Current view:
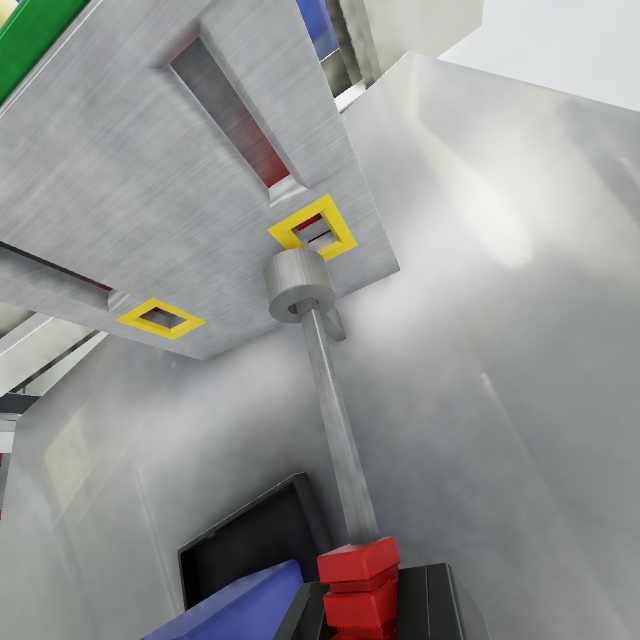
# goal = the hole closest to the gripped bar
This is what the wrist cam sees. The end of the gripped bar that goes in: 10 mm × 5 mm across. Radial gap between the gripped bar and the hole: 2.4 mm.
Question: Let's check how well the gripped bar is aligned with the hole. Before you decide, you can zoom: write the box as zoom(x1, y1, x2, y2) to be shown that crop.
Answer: zoom(210, 270, 340, 400)
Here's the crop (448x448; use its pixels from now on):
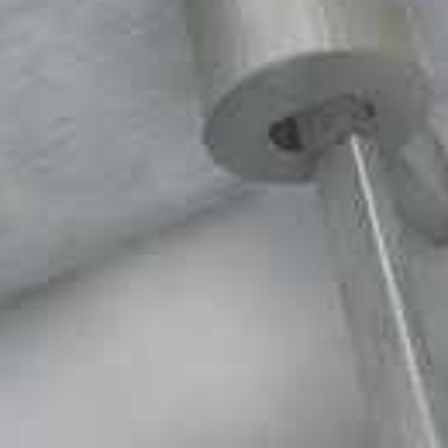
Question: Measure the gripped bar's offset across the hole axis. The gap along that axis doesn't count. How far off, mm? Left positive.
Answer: -2.0 mm
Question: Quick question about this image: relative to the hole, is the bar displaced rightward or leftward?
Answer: It's displaced rightward.
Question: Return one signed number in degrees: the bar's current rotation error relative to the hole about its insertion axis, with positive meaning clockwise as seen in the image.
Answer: -22
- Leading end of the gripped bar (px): (342,152)
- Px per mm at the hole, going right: 7.1
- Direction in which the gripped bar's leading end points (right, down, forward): [-0.22, -0.80, 0.56]
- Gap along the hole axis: 0.0054 m
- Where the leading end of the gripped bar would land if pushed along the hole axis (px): (334,119)
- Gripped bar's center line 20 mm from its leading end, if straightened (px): (374,284)
